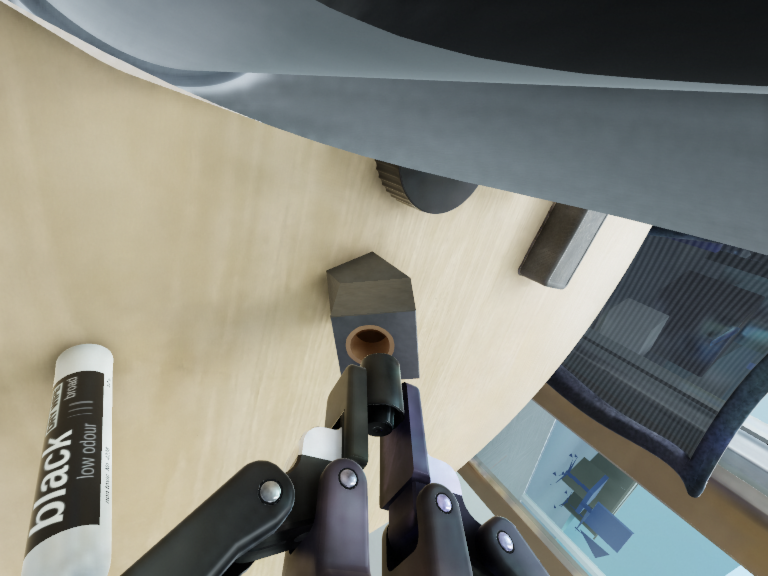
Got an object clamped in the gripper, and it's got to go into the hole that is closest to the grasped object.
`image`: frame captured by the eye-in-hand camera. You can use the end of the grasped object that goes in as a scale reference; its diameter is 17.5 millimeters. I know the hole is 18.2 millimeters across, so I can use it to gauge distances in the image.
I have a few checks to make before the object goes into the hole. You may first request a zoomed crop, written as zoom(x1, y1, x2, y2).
zoom(260, 250, 470, 460)
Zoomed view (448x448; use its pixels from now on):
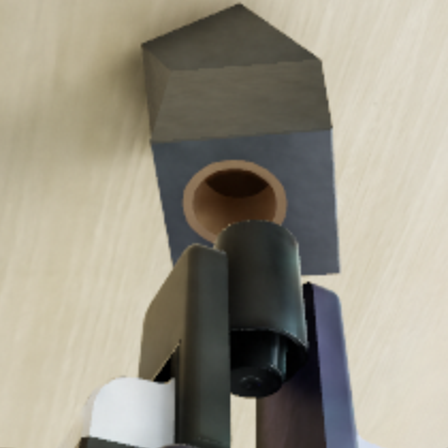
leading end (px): [256, 246]
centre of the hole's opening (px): [234, 204]
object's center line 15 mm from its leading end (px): [253, 316]
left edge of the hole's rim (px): [192, 202]
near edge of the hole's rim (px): [236, 168]
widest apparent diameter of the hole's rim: 84 px
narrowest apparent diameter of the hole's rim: 70 px
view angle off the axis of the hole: 34.6 deg
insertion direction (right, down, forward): [0.01, -0.42, 0.91]
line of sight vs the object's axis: 50.7 deg
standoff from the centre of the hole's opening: 20.9 mm
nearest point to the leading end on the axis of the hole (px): [230, 268]
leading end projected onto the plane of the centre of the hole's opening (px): [257, 184]

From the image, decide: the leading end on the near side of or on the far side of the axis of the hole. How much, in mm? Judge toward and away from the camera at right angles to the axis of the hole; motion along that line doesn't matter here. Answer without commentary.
5.4 mm to the near side

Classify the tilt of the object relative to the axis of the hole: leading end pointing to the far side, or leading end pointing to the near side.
near side

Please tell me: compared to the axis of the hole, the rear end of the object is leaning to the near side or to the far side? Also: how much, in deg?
13.0 deg to the far side

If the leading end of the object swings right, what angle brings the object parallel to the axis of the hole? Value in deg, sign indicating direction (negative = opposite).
-0.2
